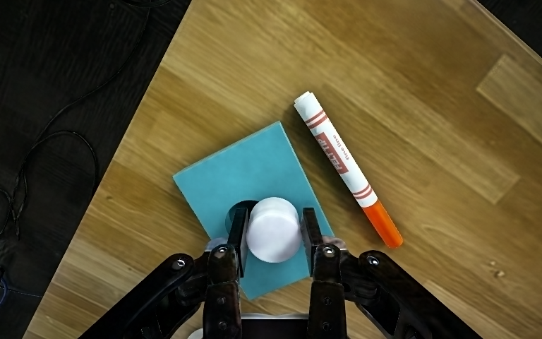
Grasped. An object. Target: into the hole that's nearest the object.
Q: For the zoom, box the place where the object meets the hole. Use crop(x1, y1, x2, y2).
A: crop(180, 110, 370, 300)
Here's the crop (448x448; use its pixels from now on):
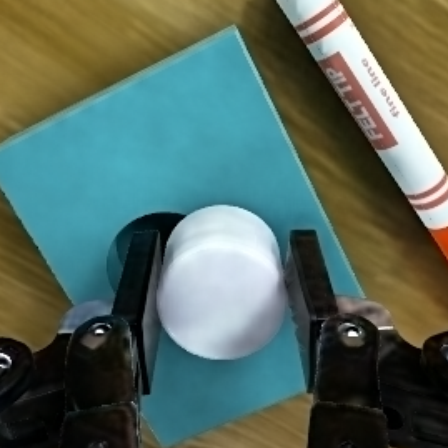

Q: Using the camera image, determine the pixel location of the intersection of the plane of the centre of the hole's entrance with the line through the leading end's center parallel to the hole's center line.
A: [222, 257]

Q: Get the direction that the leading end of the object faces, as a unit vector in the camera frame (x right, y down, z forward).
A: [0.02, -0.25, 0.97]

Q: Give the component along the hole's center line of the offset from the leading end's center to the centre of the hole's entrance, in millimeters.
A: 1 mm

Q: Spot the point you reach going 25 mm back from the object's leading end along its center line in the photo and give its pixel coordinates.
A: [221, 303]

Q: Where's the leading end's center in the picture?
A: [222, 259]

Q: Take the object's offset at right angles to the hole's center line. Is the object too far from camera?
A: No

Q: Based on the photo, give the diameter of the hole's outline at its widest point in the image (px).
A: 121 px

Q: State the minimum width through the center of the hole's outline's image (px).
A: 109 px

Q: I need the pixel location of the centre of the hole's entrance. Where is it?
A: [166, 268]
